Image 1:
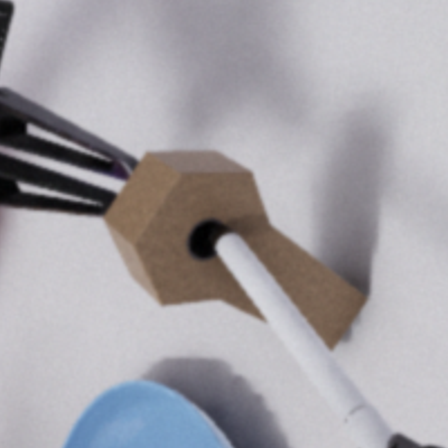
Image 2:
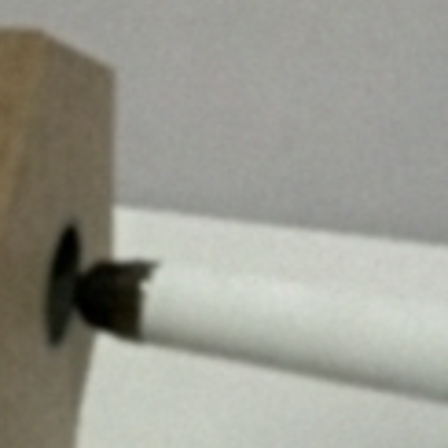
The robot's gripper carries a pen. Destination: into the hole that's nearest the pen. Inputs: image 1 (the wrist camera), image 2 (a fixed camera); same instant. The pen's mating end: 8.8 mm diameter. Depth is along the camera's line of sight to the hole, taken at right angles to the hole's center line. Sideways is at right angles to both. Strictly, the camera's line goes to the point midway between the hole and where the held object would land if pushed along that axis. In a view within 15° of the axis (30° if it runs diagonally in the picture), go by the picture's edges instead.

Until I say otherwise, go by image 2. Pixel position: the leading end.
(77, 290)

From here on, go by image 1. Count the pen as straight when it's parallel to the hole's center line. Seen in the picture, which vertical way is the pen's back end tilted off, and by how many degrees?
Down, 10.0°

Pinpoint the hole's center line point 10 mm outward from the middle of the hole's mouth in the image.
(222, 251)

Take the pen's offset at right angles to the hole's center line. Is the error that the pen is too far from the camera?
Yes

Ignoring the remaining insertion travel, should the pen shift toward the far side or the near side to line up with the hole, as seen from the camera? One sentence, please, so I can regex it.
It should shift toward the near side.

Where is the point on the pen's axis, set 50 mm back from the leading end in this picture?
(287, 321)

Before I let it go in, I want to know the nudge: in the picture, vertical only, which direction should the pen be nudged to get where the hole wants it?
Down

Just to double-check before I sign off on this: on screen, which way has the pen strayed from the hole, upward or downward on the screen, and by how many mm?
Upward, 4.3 mm

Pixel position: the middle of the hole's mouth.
(207, 239)

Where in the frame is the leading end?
(217, 230)

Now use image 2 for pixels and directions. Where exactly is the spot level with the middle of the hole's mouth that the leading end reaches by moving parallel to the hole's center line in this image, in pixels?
(73, 290)

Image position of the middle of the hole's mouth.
(64, 286)

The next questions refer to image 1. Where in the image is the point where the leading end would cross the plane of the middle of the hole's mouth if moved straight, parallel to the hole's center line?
(217, 230)

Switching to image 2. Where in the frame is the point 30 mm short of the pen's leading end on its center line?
(374, 344)

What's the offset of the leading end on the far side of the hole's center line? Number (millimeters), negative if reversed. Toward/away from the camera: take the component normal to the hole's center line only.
4.4

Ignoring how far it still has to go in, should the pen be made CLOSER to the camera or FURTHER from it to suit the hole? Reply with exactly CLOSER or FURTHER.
CLOSER
